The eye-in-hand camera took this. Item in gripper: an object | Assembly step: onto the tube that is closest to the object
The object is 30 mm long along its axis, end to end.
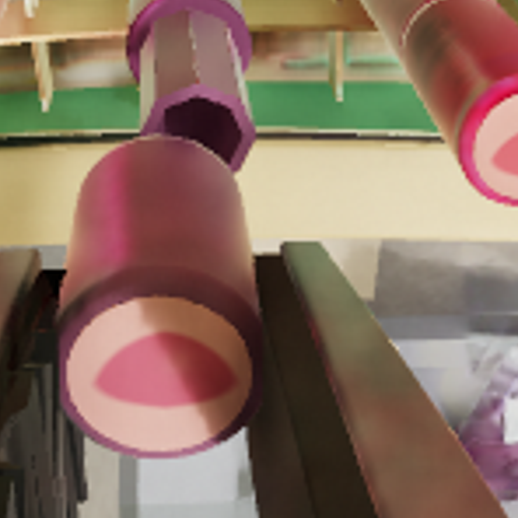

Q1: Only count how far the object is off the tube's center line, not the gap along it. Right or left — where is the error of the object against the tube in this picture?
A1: Left
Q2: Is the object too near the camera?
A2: No
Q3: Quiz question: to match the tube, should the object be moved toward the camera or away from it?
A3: Toward it
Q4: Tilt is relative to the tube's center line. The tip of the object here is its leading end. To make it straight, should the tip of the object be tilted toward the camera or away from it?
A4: The tip should be tilted 6° toward the camera.
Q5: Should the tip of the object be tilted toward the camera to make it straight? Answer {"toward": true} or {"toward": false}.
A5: {"toward": true}
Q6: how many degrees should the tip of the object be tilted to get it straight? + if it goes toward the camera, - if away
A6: +6°
